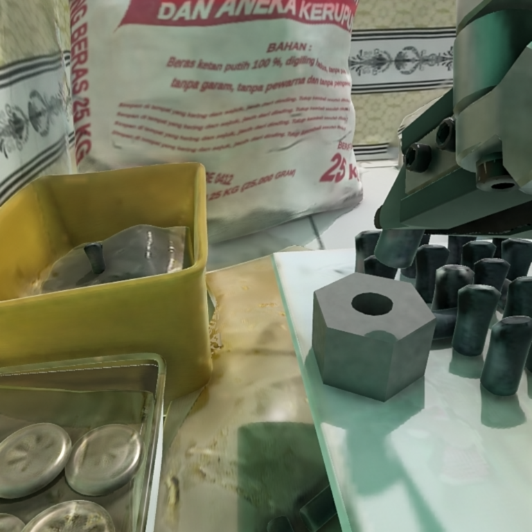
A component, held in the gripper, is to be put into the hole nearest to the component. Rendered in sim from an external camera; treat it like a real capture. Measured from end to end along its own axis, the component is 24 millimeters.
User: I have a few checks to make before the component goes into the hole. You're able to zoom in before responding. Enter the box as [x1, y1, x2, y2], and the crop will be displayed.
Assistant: [300, 190, 500, 390]
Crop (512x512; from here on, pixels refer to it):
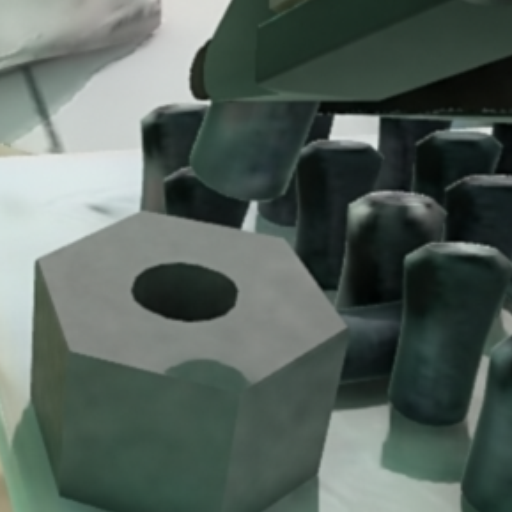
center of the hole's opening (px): (184,290)
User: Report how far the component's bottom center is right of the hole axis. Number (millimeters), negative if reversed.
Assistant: 4.2
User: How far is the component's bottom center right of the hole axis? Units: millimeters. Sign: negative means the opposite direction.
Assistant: 4.2
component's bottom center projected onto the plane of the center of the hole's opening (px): (214,320)
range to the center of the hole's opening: 14.7 cm
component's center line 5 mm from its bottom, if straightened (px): (240,140)
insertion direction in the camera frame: [0.03, 0.86, 0.51]
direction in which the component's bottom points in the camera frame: [-0.19, 0.85, 0.49]
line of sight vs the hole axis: 55°
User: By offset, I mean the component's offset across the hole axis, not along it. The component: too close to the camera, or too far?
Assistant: Too close
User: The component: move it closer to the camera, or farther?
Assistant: Farther
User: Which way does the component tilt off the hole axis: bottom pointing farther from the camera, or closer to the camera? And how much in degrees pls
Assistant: 5° closer
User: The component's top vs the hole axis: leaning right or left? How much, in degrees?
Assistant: 12° right
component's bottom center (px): (235,178)
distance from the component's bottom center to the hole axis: 6.9 mm
